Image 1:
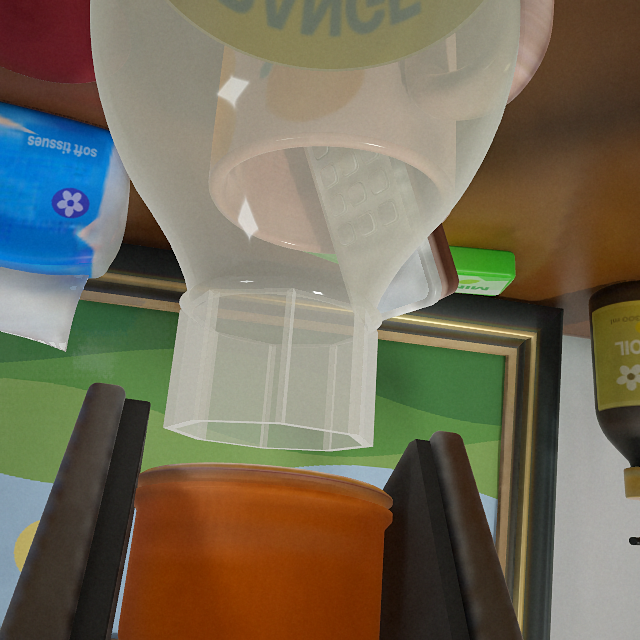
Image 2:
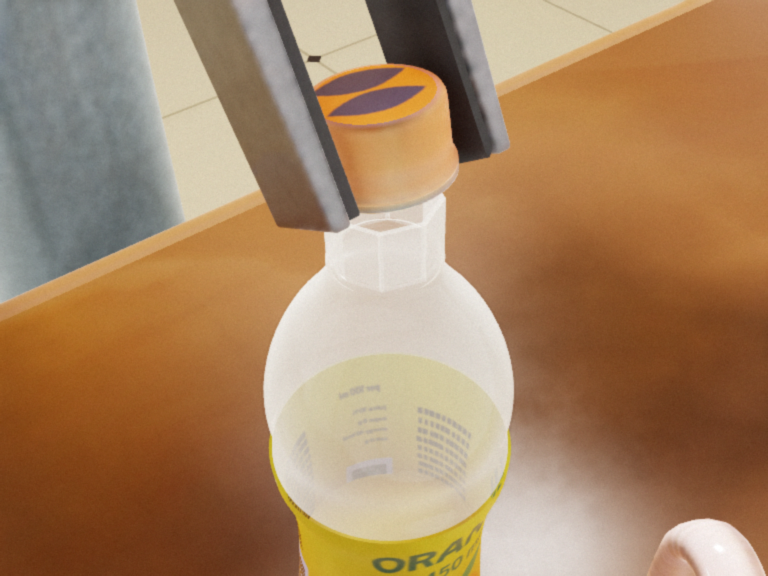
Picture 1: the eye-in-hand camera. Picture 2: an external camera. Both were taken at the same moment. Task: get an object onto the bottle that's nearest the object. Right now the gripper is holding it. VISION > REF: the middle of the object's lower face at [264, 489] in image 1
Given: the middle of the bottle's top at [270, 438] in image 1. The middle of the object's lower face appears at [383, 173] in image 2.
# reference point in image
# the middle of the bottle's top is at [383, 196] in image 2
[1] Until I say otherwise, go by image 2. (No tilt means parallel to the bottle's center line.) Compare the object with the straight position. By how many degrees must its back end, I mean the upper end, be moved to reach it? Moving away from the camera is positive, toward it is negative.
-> -3.9°
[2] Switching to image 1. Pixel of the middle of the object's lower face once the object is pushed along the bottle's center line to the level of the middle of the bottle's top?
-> [269, 438]
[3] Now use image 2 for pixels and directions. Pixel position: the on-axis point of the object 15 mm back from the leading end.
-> [376, 114]
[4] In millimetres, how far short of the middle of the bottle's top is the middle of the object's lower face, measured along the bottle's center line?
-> 7 mm
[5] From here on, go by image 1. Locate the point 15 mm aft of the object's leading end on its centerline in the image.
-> [252, 612]
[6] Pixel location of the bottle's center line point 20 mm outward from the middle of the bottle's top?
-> [255, 597]
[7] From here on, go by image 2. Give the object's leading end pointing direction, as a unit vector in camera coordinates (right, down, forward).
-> [0.11, 0.79, 0.61]
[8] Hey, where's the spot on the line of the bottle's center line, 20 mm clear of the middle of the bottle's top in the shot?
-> [380, 121]
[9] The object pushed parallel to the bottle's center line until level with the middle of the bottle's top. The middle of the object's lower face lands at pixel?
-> [384, 197]
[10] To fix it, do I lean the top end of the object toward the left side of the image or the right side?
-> Right side
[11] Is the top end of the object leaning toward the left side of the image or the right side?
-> Left side
